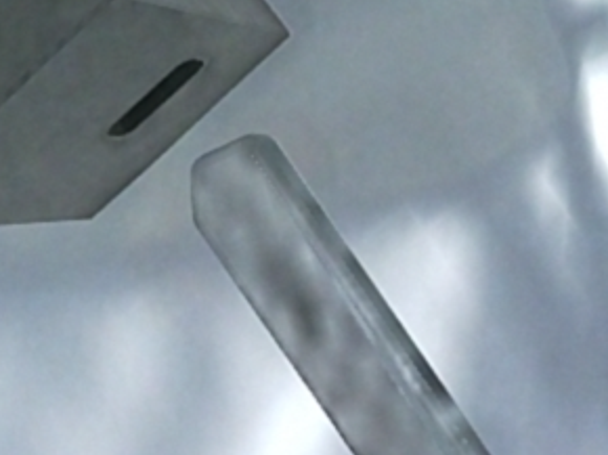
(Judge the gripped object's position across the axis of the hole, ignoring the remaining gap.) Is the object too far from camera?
No

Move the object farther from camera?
Yes

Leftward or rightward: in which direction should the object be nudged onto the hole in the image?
Leftward

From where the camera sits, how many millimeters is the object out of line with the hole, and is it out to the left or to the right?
1.9 mm, to the right

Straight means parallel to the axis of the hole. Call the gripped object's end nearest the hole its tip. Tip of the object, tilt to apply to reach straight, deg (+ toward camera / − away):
-2°

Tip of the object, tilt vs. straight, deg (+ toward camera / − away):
2°

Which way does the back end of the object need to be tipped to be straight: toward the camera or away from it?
The back end needs to be tipped toward the camera.
